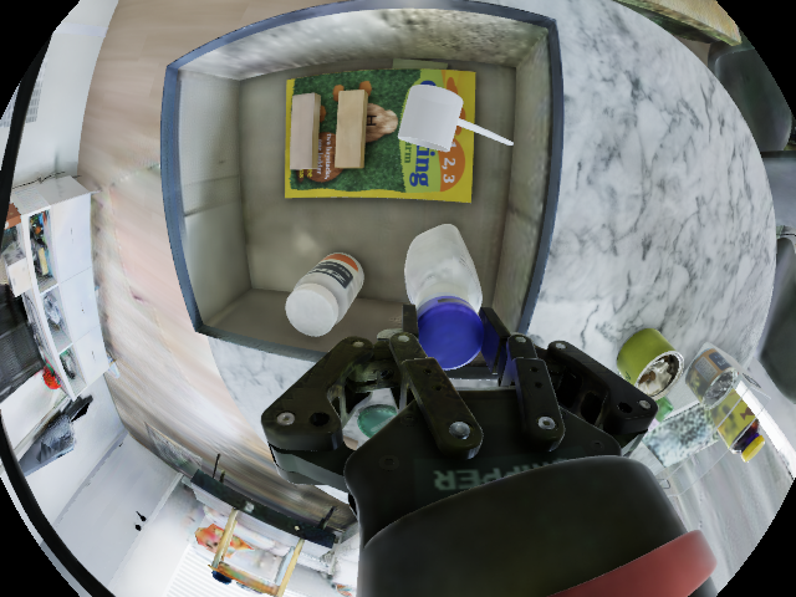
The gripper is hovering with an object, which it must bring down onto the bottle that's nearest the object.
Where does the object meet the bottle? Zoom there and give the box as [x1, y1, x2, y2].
[390, 230, 520, 360]
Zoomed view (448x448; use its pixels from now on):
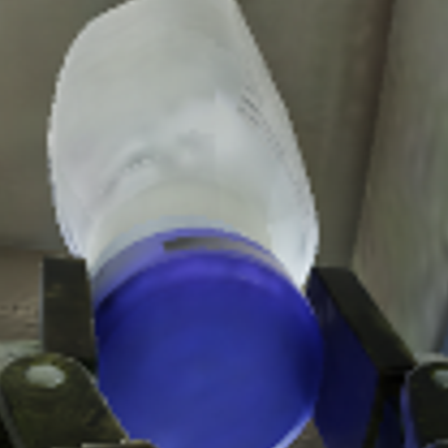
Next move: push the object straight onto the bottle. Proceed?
Not yet. Tilt the object's rear end 7.9° left and 6.4° farther from the camera, pivoting on its leading end. Shift the object 0.001 m left and 0.003 m farther from the camera. Then push it straight on.
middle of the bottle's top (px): (182, 304)
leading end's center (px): (188, 336)
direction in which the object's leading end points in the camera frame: [0.01, -0.32, 0.95]
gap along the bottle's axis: 0.016 m
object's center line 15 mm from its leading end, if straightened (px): (187, 385)
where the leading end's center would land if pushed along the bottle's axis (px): (188, 290)
